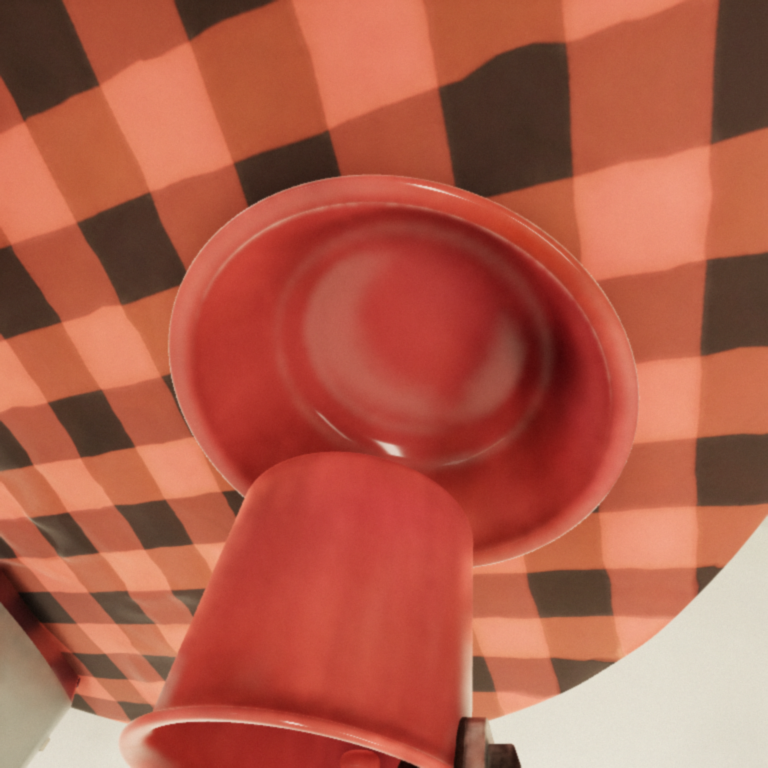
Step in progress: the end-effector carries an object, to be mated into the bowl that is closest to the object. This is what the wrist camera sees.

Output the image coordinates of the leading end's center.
(358, 525)
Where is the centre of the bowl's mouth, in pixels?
(385, 418)
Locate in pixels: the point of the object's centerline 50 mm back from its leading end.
(327, 670)
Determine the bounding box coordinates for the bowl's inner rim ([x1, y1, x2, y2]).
[181, 197, 620, 562]
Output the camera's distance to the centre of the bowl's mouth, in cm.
19.9 cm
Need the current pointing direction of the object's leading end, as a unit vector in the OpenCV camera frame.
[0.14, -0.64, 0.76]
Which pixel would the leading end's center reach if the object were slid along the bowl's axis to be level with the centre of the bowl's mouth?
(372, 482)
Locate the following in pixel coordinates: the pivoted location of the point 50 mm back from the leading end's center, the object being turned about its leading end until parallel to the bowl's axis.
(313, 660)
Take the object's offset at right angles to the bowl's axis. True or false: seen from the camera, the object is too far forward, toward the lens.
False
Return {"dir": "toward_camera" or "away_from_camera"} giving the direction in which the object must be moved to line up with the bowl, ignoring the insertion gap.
{"dir": "toward_camera"}
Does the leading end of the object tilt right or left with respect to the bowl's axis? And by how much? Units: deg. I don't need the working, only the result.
Left, 5 deg
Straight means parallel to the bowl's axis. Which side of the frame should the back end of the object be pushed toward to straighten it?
Left
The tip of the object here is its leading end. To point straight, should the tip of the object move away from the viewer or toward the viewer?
away
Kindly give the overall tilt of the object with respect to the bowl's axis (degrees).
7 deg
